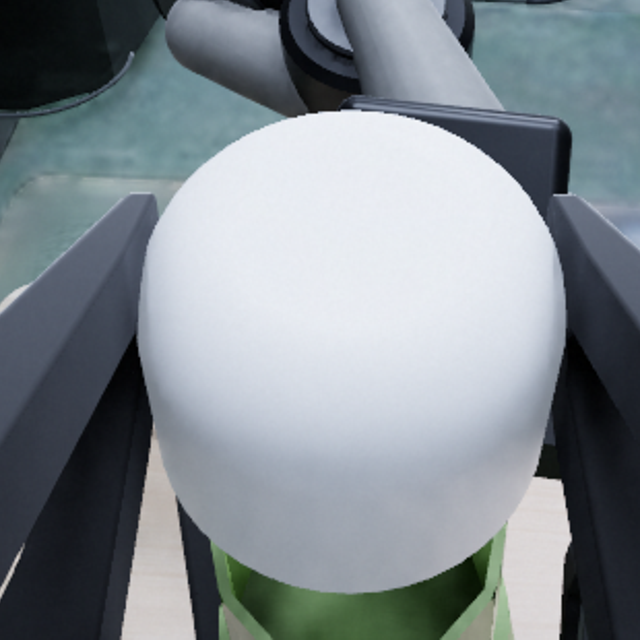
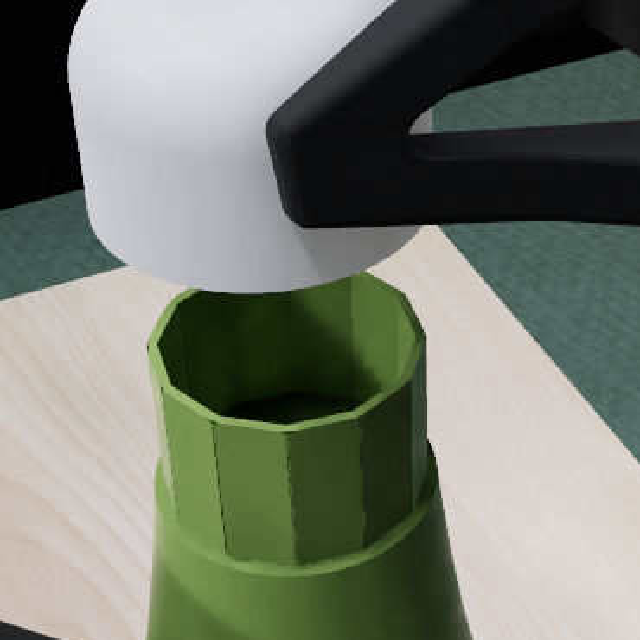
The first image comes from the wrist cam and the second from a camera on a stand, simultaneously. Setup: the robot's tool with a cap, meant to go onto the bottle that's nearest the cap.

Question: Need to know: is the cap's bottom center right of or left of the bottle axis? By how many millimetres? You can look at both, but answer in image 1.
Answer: right, 0.2 mm
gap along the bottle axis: 24.2 mm
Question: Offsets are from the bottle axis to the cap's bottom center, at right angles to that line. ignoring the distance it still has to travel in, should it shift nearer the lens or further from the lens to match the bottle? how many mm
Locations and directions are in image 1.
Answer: nearer the lens, 2.3 mm
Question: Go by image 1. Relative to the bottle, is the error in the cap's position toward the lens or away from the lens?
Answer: Away from the lens
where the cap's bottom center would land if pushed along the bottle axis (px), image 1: [357, 502]
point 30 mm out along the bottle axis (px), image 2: [276, 152]
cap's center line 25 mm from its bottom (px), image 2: [247, 16]
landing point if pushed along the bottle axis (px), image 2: [272, 344]
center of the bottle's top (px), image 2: [287, 338]
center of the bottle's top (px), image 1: [357, 519]
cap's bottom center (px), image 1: [350, 396]
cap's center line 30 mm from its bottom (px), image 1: [355, 224]
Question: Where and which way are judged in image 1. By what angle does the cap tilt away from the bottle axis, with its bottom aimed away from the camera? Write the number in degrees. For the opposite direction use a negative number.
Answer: 1
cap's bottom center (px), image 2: [262, 196]
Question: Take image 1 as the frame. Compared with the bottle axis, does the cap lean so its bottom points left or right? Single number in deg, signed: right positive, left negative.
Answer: -3
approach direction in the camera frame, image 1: [0.03, 0.76, 0.65]
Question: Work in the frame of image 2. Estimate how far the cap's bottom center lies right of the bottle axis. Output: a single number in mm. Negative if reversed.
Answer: -2.0
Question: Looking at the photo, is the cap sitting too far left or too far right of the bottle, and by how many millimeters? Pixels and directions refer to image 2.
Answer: Too far left, 2.0 mm
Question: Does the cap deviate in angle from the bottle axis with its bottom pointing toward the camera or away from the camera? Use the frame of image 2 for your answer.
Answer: toward
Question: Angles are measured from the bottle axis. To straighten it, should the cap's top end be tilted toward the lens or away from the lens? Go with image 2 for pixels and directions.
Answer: Toward the lens, 3 degrees.
